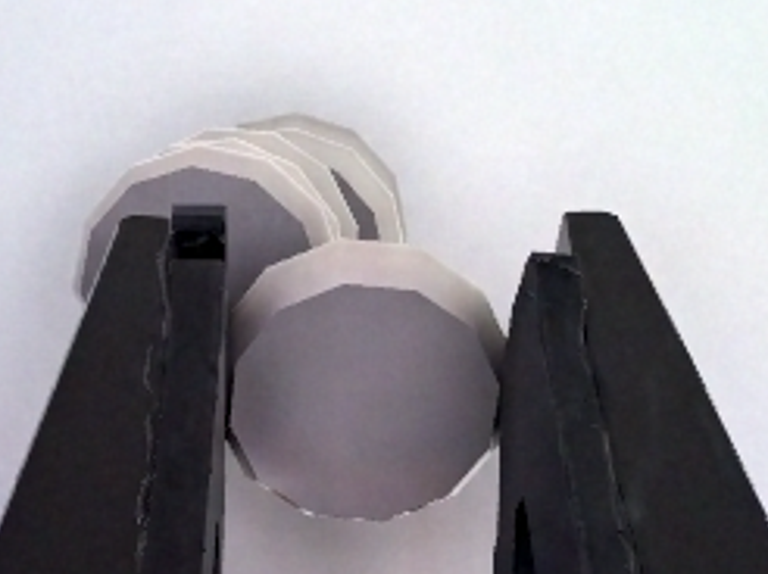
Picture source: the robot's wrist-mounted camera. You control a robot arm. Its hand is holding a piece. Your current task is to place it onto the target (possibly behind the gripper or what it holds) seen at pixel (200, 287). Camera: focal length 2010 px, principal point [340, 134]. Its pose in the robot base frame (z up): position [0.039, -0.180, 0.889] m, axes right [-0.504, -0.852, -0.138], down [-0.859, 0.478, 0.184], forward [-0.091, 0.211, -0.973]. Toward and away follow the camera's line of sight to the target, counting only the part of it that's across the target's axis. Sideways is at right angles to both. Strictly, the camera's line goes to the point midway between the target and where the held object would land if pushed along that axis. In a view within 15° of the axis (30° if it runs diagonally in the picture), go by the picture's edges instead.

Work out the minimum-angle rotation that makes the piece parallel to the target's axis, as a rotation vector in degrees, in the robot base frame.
[-2, 14, 0]
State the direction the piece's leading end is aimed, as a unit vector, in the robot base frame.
[0.24, 0.04, -0.97]
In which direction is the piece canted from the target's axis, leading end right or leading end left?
left
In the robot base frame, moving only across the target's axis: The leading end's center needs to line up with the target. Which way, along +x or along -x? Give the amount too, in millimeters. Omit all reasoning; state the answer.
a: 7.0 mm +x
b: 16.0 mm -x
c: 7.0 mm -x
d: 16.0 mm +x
a
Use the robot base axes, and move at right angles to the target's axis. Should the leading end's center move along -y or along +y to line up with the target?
+y
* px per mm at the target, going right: 16.9
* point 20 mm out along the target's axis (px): [117, 391]
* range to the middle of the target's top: 12.0 cm
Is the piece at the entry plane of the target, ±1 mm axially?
no
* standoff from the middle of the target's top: 8.0 mm
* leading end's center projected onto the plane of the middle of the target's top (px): [379, 324]
